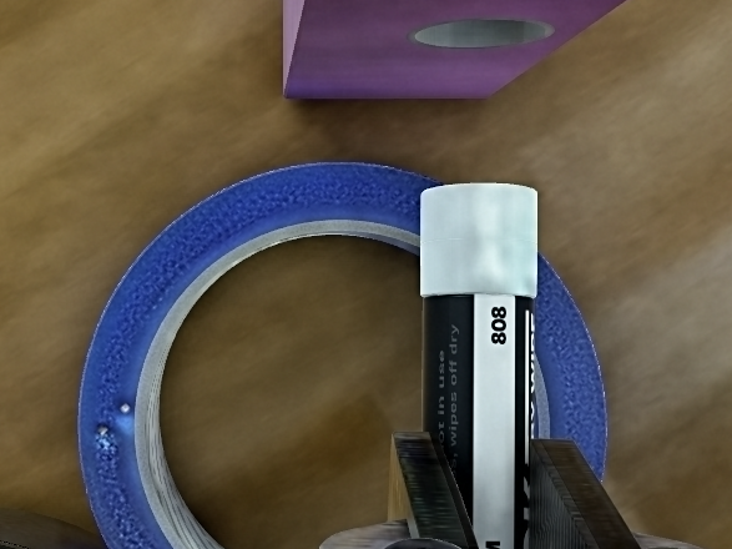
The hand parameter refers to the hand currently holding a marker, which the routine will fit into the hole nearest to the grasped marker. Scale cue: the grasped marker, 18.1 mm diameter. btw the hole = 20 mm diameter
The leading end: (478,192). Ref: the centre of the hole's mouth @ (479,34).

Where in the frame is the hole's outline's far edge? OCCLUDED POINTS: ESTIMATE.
(479,47)
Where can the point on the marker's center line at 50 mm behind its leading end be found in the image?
(476,510)
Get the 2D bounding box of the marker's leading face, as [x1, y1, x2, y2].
[420, 182, 537, 201]
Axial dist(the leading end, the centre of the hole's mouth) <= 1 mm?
no
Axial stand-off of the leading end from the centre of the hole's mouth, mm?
24.5 mm
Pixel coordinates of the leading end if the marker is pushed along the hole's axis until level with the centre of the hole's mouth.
(478,37)
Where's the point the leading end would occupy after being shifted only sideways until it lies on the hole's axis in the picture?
(479,191)
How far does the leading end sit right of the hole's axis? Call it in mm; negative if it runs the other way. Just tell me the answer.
-0.1
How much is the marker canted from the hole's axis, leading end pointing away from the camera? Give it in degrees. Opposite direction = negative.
6
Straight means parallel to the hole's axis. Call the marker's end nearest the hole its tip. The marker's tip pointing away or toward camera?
away
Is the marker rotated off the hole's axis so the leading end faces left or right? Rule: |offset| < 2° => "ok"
ok
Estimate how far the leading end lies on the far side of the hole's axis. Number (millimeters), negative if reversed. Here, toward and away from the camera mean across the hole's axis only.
2.3
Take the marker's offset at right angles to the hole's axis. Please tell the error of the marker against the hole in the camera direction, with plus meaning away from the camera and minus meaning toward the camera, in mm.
+2.3 mm
